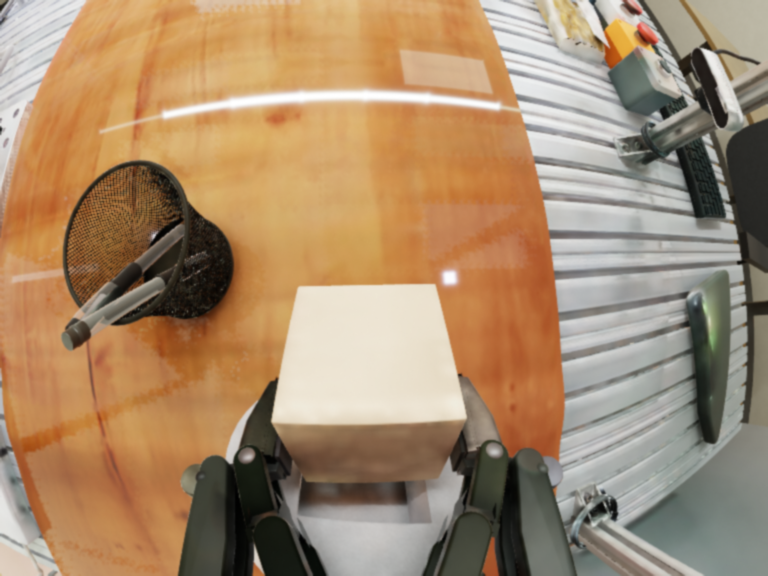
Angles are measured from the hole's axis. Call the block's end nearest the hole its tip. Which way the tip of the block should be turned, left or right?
It should be turned to the left.
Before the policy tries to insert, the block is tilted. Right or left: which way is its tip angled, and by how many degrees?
Right, 8 degrees
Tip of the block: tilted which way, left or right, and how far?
8° to the right
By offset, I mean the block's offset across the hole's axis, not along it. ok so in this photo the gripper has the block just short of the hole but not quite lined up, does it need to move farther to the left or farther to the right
farther to the right
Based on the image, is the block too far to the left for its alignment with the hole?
Yes
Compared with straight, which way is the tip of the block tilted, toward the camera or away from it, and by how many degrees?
Away from the camera, 16°
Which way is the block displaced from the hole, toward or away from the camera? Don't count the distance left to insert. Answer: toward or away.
away
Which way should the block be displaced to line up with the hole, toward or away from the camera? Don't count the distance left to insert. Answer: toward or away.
toward
